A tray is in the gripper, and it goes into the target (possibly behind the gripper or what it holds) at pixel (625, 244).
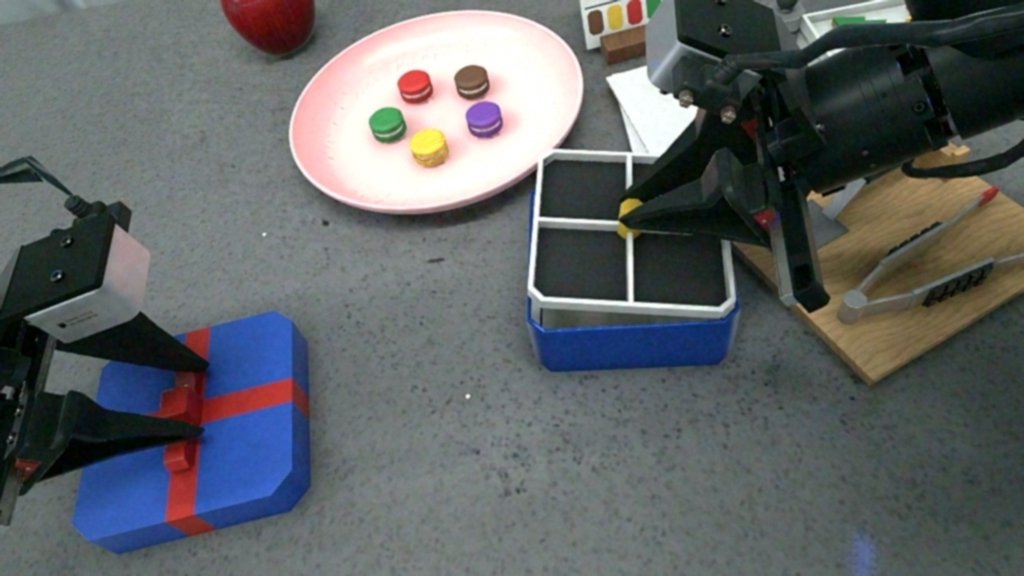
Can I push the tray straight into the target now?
Not yet. Swing the tray's rear end 7.3° to the left and 3.1° away from the viewer, pivoting on its bottom. Twist it 3.2° anticlockwise, as seen from its rear end. Move the tray 1.8 mm to the left. Then guide it straight in.
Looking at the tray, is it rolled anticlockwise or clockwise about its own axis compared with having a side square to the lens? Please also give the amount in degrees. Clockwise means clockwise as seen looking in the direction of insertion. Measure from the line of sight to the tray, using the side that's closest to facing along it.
9.0° anticlockwise
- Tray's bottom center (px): (628, 232)
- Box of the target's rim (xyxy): [529, 169, 739, 330]
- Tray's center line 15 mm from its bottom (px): (631, 216)
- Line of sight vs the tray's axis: 37.7°
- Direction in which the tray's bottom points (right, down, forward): [0.03, 0.54, 0.84]
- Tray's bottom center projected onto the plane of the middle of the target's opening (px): (628, 245)
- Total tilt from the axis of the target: 8.0°
